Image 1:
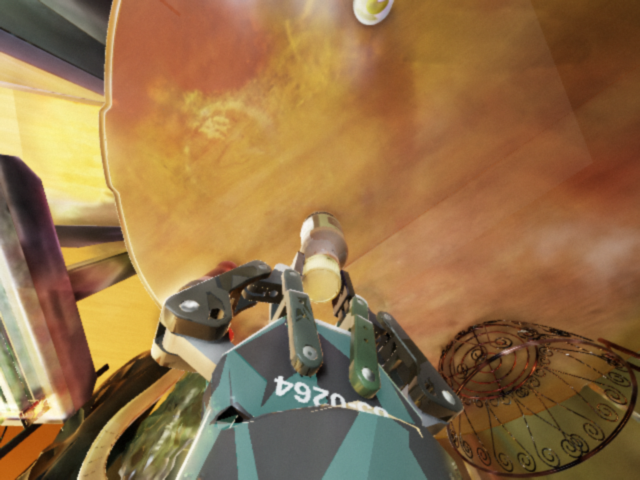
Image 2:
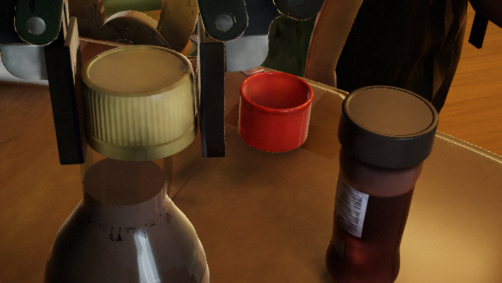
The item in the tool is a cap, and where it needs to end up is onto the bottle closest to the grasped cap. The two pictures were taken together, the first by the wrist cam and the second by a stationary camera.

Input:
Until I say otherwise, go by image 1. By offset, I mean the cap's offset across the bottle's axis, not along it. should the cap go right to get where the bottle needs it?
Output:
yes

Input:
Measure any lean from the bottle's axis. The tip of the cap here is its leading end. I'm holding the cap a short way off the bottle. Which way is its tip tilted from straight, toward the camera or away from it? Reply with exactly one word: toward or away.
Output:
toward

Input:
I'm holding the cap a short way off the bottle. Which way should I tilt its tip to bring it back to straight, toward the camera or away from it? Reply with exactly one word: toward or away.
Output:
away

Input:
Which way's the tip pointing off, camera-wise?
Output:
Toward the camera.
